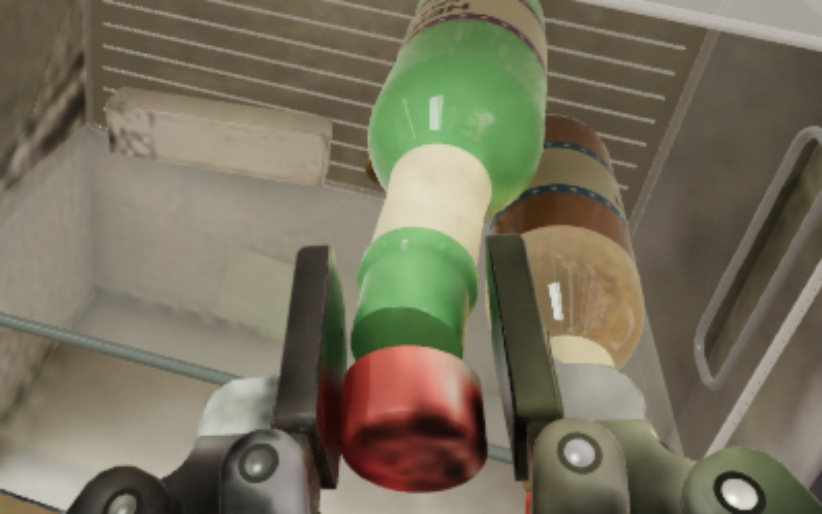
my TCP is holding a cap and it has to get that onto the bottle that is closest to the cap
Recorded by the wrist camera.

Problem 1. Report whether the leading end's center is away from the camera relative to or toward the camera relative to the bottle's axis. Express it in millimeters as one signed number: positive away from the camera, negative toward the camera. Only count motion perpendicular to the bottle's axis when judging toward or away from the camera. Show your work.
Leading end at [411, 388], bottle at [405, 350]
Gap along the axis ≈ 8.6 mm
Pushed straight on, it lands at [417, 354]
Its miss has a component of 0.9 px away from the camera
Scale that way ≈ 3.97 px/mm
Offset = 0.9 / 3.97 = 0.2 mm
=> 0.2
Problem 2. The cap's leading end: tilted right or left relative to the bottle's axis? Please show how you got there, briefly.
Leading end at [411, 388]
10 mm back along its center line: [411, 440]
If it were straight, that would be at [405, 434]
The difference has a component of 7.3 px right
At about 6.09 px/mm, that's 7.3 / 6.09 = 1.2 mm
Its rear end leans asin(1.2 / 10) = 7° that way, so its leading end points left
=> left
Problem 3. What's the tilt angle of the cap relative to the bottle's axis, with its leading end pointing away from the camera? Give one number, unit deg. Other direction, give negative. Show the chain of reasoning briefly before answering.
Leading end at [411, 388]
10 mm back along its center line: [411, 440]
If it were straight, that would be at [405, 434]
The difference has a component of 6.1 px away from the camera
At about 4.14 px/mm, that's 6.1 / 4.14 = 1.5 mm
Its rear end leans asin(1.5 / 10) = 9° that way, so its leading end points toward the camera
=> -9
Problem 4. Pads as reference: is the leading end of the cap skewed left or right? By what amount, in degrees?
2° right
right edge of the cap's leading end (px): [481, 395]
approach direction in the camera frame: [0.20, -0.46, 0.87]
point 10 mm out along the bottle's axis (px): [398, 391]
